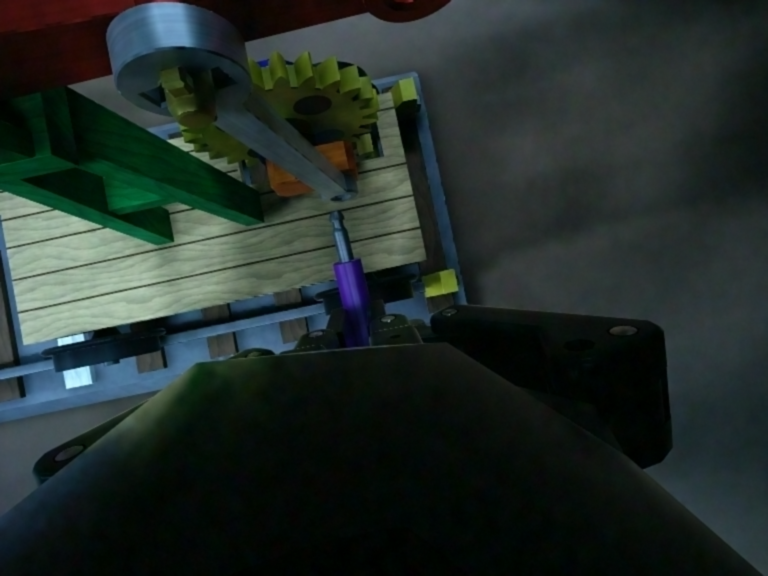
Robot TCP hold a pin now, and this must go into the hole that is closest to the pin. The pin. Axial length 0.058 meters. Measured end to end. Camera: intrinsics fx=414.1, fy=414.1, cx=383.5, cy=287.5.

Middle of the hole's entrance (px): [340, 197]
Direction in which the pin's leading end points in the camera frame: [-0.22, -0.96, -0.19]
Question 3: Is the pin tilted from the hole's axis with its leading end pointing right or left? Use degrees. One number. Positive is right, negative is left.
-1.5
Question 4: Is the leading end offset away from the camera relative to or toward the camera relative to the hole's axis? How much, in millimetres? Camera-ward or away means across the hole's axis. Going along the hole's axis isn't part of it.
2.8 mm toward
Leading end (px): [335, 211]
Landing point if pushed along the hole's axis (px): [332, 197]
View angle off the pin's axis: 89.2°
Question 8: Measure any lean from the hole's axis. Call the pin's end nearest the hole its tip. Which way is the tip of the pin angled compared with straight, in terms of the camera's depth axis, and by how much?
Toward the camera, 11.9°
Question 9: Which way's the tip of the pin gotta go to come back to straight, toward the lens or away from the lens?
Away
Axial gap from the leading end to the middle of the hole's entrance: 5.6 mm
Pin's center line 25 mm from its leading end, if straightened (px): [348, 274]
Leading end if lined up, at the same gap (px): [343, 211]
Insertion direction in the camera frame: [-0.21, -0.98, 0.02]
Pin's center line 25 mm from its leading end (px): [349, 273]
